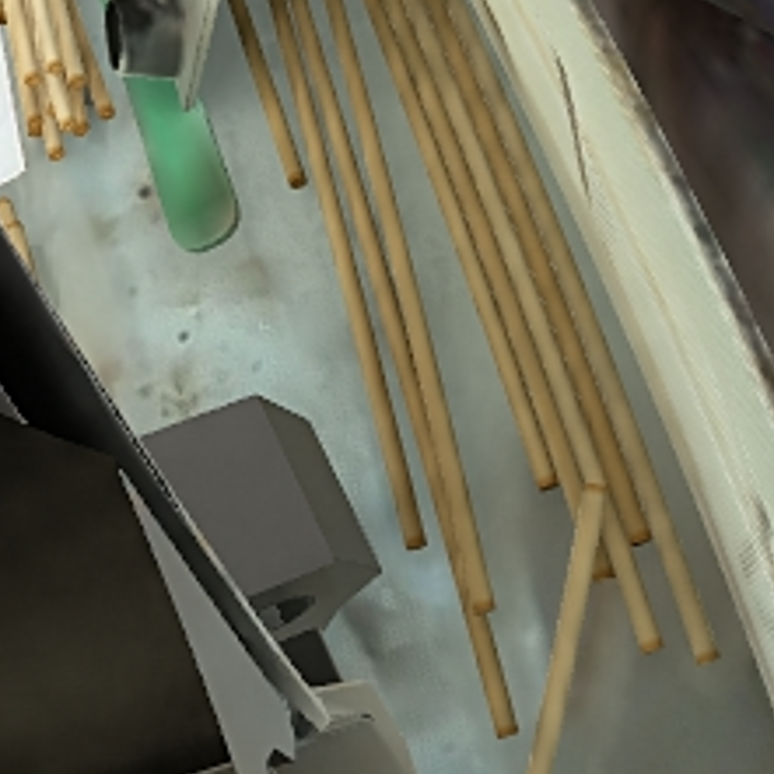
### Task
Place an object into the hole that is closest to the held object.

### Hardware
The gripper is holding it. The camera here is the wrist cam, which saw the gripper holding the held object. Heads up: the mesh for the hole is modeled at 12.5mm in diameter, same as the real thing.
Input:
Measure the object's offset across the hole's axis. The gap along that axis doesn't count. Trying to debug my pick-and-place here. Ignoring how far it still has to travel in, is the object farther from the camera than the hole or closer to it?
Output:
Closer

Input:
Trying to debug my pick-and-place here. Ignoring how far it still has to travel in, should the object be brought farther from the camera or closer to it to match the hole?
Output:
Farther

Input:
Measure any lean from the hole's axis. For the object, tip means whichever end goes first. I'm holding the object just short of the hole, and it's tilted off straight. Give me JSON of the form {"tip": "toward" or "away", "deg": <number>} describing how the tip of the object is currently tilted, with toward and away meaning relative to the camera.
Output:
{"tip": "toward", "deg": 8}

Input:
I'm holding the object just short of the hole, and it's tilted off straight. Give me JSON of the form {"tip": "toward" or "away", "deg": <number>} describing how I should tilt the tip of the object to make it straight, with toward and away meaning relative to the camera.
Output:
{"tip": "away", "deg": 8}
